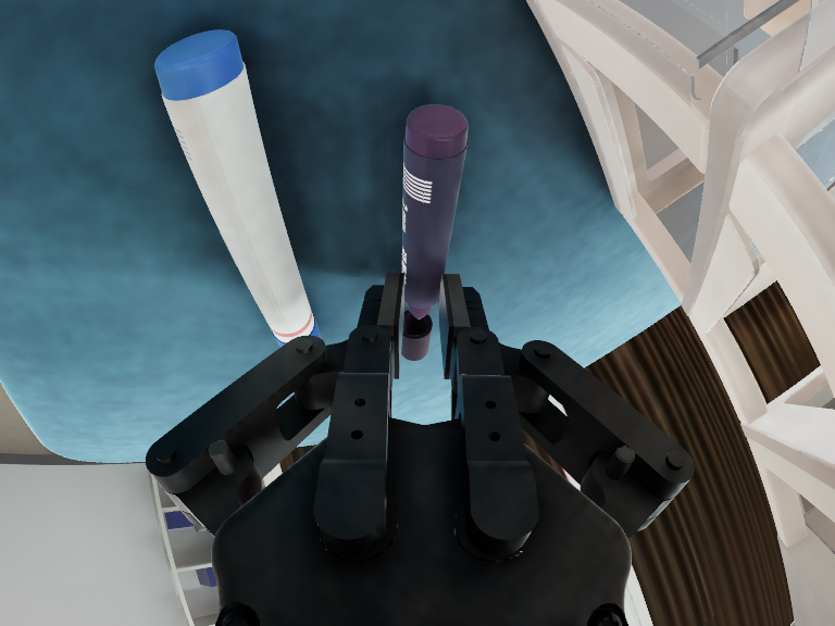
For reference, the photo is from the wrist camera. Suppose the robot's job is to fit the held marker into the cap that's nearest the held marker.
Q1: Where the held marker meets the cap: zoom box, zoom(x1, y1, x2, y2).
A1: zoom(360, 260, 470, 370)
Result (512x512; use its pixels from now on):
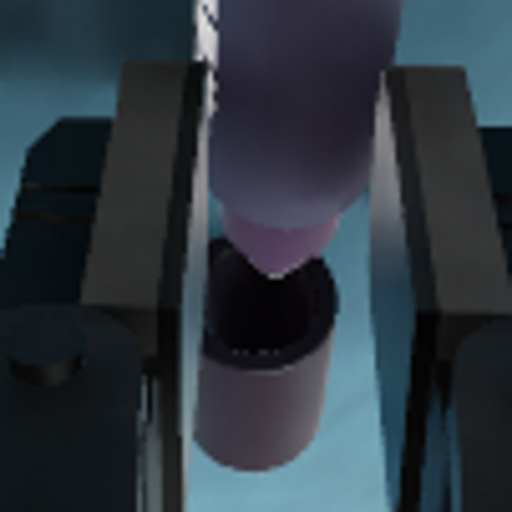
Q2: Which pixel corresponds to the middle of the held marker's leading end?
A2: (274, 271)
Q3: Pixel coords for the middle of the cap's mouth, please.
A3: (257, 298)
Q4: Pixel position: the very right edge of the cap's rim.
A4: (316, 301)
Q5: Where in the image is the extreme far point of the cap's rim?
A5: (260, 246)
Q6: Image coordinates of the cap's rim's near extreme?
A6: (254, 352)
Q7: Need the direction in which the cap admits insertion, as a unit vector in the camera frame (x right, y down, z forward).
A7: [-0.02, 0.46, 0.89]
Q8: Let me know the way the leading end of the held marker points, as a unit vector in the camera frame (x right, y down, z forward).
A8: [-0.04, 0.45, 0.89]
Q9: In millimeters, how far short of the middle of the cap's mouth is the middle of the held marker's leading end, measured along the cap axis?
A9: 8 mm
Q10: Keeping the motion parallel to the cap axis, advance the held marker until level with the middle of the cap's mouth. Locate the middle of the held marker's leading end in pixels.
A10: (272, 302)
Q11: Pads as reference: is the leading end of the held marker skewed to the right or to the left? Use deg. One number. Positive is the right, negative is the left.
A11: -1
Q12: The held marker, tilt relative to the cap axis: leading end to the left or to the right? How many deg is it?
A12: 1 deg left
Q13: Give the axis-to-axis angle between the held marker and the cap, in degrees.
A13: 1
